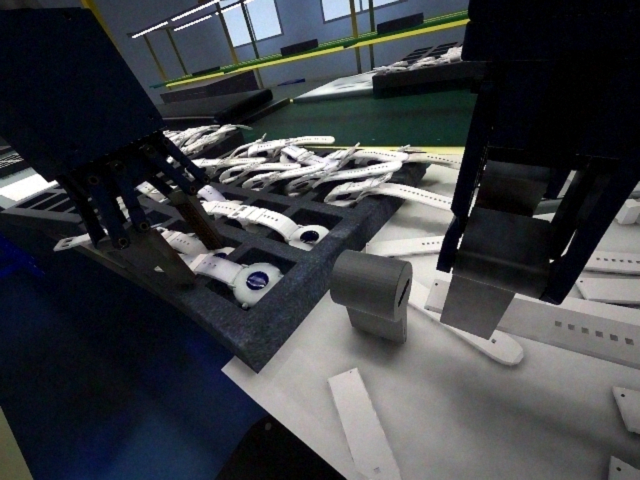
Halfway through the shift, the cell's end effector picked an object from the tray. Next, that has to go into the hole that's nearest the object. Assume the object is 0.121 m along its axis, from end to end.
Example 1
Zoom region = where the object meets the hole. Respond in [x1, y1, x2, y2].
[290, 90, 620, 420]
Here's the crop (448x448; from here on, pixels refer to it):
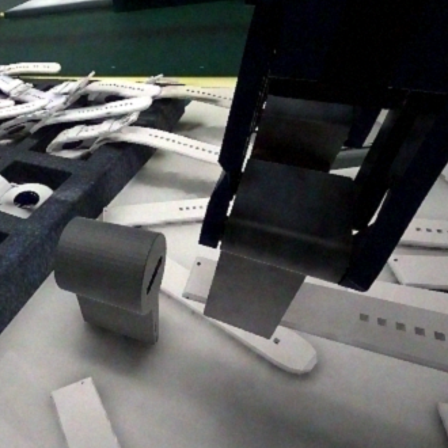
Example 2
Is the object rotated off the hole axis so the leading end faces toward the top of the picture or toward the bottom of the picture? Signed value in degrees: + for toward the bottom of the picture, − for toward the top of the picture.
-1
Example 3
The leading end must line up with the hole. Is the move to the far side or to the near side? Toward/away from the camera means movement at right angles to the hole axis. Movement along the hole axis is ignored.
far side
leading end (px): (189, 275)
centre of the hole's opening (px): (154, 273)
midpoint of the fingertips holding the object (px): (245, 286)
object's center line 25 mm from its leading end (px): (259, 293)
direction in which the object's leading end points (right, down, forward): [-0.84, -0.17, 0.52]
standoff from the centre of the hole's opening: 16 mm
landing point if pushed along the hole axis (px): (150, 266)
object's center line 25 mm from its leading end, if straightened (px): (259, 293)
